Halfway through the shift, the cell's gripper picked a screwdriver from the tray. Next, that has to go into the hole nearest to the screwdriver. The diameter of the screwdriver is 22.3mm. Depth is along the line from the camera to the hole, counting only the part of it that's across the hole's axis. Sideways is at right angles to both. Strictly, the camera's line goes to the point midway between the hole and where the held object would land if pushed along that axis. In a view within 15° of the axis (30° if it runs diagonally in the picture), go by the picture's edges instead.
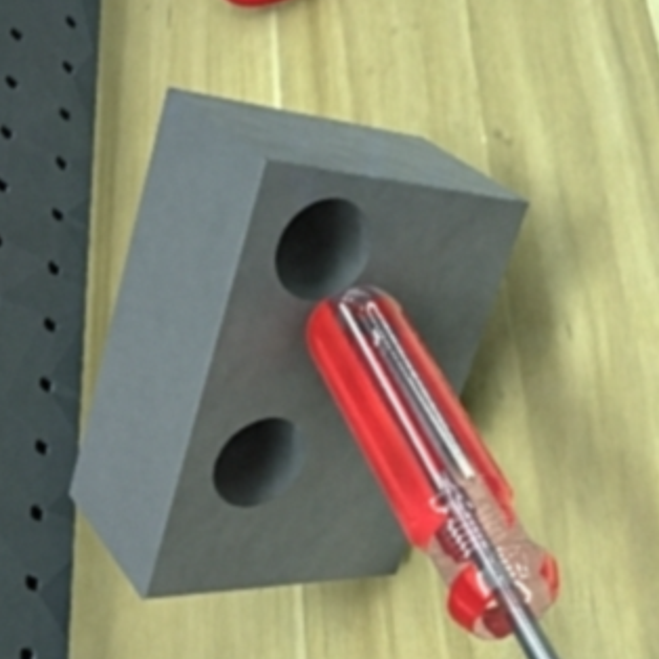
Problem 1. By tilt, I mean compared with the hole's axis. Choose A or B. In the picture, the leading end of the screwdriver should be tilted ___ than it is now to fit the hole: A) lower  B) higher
A
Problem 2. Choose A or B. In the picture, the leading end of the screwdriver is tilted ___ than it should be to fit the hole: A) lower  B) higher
B
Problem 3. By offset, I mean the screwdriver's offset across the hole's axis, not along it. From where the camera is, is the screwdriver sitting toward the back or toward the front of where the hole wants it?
back
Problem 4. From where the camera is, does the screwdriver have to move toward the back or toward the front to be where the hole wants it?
front
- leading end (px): (346, 313)
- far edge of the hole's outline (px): (357, 277)
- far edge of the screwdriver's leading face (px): (369, 330)
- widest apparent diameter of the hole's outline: 110 px
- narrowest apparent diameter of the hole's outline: 88 px
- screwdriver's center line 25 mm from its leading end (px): (389, 389)
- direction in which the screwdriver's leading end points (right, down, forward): [-0.43, -0.69, 0.59]
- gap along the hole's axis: 1.9 mm
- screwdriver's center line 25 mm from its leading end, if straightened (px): (406, 364)
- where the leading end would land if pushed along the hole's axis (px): (342, 310)
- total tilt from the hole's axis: 16°
